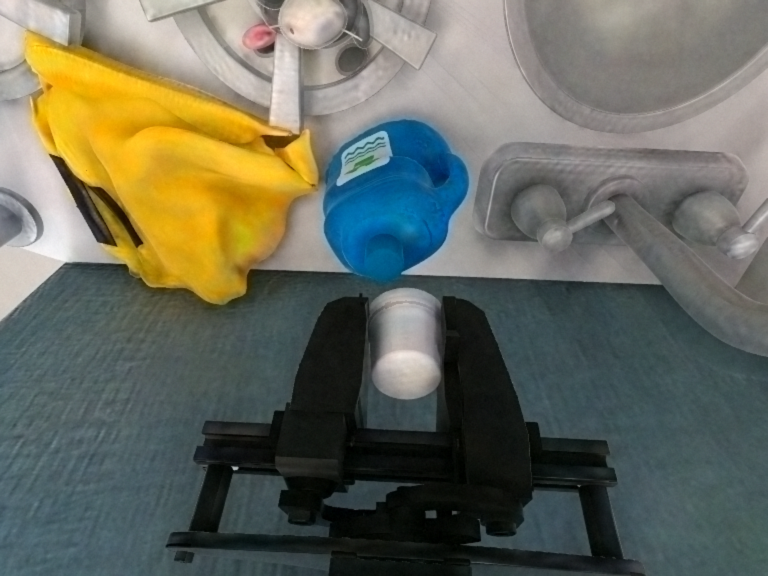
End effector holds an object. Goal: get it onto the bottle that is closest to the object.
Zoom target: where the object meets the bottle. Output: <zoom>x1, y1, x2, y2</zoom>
<zoom>290, 170, 530, 410</zoom>
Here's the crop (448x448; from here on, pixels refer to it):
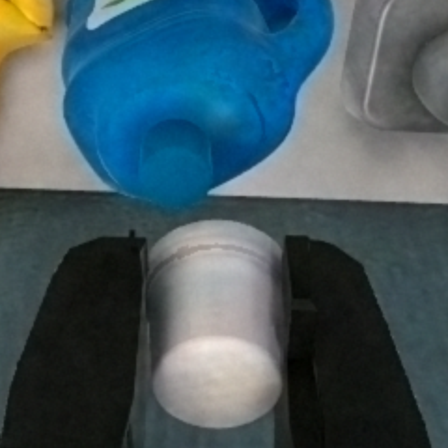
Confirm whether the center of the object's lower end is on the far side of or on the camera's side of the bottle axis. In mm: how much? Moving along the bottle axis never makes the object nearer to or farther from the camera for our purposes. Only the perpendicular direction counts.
Camera's side, 4.2 mm
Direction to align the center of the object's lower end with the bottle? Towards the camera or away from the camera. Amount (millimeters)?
Away, 4.2 mm
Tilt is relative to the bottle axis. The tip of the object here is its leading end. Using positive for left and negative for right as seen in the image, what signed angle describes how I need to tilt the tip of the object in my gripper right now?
2°
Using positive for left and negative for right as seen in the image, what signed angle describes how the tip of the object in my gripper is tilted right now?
-2°
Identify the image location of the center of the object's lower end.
[216, 278]
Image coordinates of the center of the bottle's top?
[175, 179]
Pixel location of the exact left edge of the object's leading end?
[141, 279]
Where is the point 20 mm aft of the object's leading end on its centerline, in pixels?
[217, 366]
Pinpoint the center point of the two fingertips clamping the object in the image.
[217, 267]
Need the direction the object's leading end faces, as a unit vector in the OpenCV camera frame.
[0.03, -0.58, 0.81]
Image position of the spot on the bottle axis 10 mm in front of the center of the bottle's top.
[175, 206]
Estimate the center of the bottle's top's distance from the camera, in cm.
16.6 cm
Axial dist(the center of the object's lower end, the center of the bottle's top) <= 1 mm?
No
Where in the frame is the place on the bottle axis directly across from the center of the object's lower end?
[174, 298]
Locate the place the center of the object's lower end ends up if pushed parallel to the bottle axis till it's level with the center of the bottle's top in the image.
[209, 161]
